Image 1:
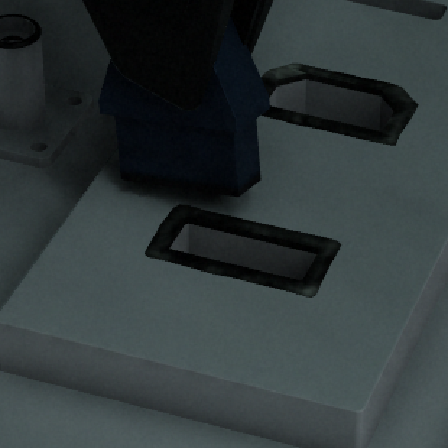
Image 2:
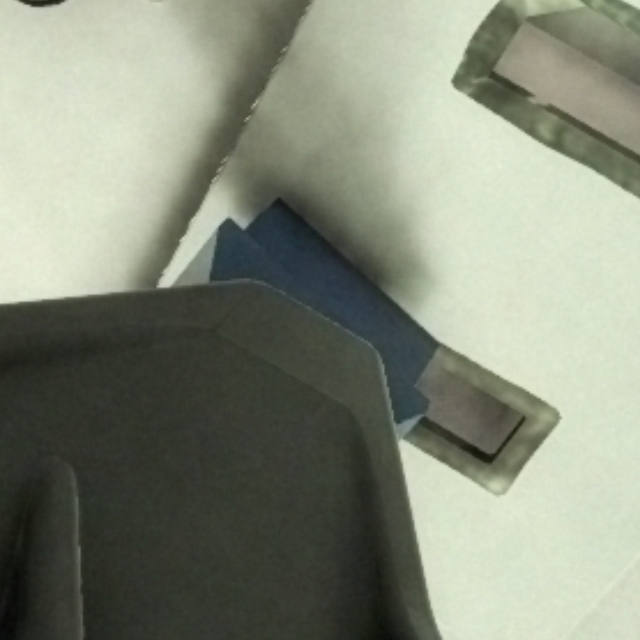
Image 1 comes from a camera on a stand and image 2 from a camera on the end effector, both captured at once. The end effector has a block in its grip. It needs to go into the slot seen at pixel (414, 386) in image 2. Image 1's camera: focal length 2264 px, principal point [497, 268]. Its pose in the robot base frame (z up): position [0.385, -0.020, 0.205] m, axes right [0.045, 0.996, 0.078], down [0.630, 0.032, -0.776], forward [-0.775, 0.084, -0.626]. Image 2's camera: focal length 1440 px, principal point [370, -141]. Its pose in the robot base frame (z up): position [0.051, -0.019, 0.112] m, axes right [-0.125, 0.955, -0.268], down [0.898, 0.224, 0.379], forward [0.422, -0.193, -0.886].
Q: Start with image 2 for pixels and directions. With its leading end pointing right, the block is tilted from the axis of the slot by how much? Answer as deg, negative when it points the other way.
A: 7
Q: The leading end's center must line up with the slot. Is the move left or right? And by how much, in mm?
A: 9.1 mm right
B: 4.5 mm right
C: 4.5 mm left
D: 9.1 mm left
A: A
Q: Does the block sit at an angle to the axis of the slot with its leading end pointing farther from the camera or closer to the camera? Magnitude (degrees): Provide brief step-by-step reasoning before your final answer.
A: Leading end at [337, 294]
10 mm back along its center line: [295, 347]
If it were straight, that would be at [301, 376]
The difference has a component of 21.3 px closer to the camera
At about 9.39 px/mm, that's 21.3 / 9.39 = 2.3 mm
Its rear end leans asin(2.3 / 10) = 13° that way, so its leading end points farther from the camera
So: farther, 13 degrees
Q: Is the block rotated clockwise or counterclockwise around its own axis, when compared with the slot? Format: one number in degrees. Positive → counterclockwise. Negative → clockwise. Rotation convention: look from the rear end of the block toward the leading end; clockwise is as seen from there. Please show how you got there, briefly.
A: Across its leading end, its midline runs from [257, 222] to [418, 369]
Matched to the slot, that would run from [251, 231] to [426, 359]
So it's rolled about 7° clockwise
So: -7
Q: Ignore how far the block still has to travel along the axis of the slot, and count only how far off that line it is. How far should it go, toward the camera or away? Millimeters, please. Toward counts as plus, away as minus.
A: -9.2 mm
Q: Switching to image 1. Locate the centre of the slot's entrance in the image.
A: [243, 248]
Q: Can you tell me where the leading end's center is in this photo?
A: [190, 179]
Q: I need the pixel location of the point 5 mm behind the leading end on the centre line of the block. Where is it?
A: [187, 145]
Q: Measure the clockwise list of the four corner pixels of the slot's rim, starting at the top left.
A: [185, 215], [321, 248], [302, 281], [164, 248]
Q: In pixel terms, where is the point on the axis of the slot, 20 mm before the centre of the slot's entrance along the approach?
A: [244, 126]
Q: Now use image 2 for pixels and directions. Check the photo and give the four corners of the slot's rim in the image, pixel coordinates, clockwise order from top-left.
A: [337, 303], [529, 416], [490, 467], [303, 356]
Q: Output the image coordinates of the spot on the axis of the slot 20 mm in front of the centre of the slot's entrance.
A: [352, 568]
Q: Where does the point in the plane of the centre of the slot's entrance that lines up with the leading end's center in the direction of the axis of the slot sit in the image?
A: [348, 270]
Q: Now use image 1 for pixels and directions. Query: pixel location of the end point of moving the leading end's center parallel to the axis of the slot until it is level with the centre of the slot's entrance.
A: [191, 198]
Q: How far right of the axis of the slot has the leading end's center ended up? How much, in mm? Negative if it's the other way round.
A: -7.0
